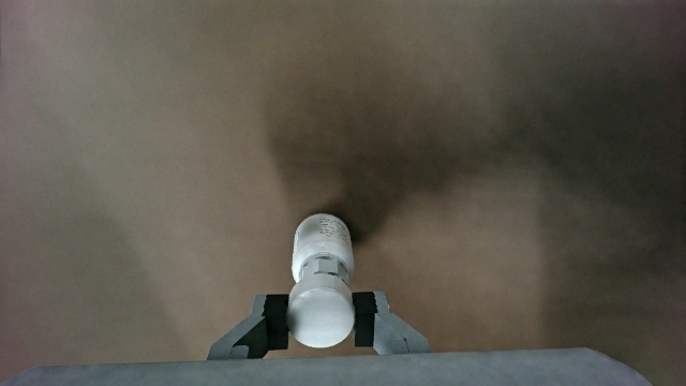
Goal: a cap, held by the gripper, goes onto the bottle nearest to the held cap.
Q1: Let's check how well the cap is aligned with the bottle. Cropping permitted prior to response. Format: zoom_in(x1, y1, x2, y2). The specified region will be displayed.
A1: zoom_in(260, 230, 370, 340)
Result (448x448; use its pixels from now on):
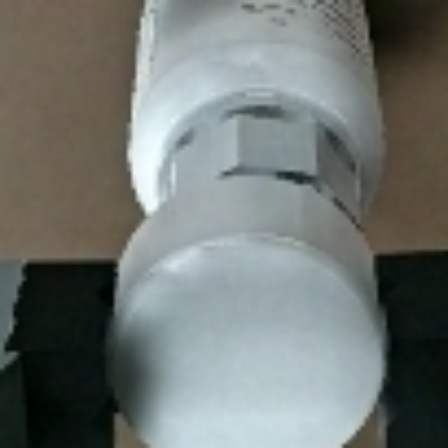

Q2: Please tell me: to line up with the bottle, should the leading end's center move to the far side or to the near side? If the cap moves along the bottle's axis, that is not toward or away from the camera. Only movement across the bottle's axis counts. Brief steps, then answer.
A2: Leading end at x=247, y=291, bottle at x=261, y=248
Gap along the axis ≈ 10.3 mm
Pushed straight on, it lands at x=246, y=234
Its miss has a component of 14.1 px to the near side
Scale that way ≈ 6.88 px/mm
Offset = 14.1 / 6.88 = 2.0 mm
So: far side

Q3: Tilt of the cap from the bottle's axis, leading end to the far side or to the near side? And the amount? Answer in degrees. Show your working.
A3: If it were straight, the cap would be seen about 39° from end-on
It's seen about 32° from end-on
Its tail end leans 39 - 32 = 7° to the near side, so its leading end points to the far side
So: far side, 7°

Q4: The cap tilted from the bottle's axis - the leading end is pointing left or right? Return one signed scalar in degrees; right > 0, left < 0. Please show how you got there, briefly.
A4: Leading end at x=247, y=291
10 mm back along its center line: x=247, y=342
If it were straight, that would be at x=248, y=352
The difference has a component of 0.7 px left
At about 9.36 px/mm, that's 0.7 / 9.36 = 0.1 mm
Its tail end leans asin(0.1 / 10) = 1° that way, so its leading end points right
So: 1

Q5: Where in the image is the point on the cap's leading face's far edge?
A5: x=249, y=404

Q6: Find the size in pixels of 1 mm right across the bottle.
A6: 8.4

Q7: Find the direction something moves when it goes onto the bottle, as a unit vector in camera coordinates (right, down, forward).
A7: [-0.06, -0.40, 0.91]
